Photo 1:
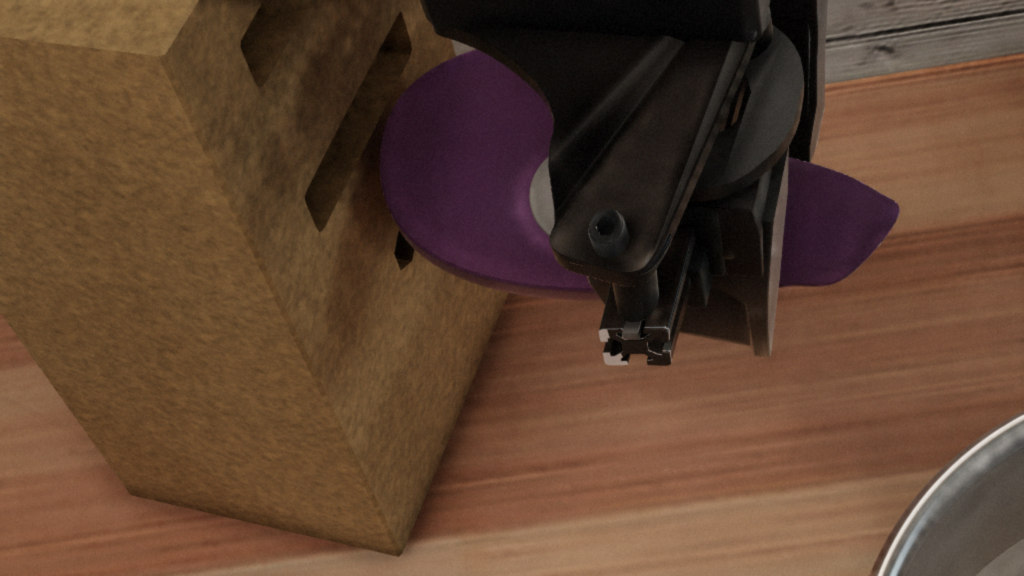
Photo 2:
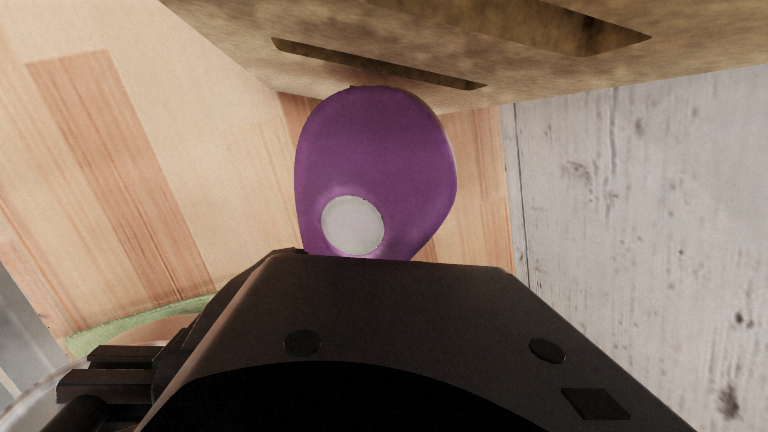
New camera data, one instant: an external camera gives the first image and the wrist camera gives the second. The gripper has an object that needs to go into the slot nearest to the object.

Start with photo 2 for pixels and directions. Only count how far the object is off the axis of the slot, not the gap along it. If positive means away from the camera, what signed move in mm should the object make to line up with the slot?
-7.2 mm

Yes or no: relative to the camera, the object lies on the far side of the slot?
Yes

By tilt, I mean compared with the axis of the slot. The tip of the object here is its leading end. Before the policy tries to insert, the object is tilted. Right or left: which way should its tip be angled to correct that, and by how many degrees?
Right, 3 degrees

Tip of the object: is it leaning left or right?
Left.

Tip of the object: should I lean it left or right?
Right.

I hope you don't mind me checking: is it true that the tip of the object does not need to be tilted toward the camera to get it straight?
Yes

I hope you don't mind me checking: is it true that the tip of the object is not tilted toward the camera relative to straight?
No
